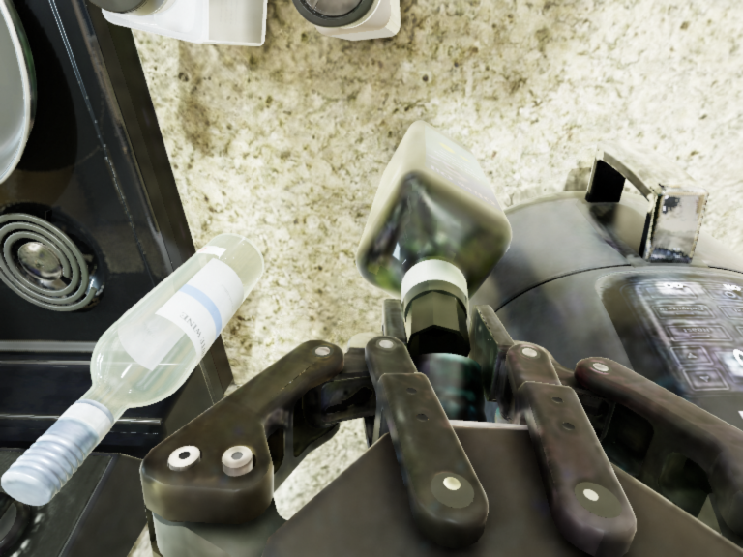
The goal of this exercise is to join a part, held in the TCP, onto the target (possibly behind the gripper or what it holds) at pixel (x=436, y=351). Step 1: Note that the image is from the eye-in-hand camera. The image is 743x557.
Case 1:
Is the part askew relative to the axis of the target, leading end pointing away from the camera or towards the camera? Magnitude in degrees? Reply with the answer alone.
27° towards
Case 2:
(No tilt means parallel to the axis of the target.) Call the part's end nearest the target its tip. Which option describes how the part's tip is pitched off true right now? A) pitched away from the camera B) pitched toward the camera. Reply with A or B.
B
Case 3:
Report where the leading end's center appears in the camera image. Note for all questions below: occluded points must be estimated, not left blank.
(438, 370)
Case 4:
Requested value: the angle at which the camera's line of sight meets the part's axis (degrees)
67
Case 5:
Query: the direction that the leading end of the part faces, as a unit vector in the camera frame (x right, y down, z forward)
[0.05, -0.82, 0.57]
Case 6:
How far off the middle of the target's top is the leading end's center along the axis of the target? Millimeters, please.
11 mm
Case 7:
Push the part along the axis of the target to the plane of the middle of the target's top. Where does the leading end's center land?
(437, 352)
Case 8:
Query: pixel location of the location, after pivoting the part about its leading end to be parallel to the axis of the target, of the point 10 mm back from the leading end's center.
(439, 389)
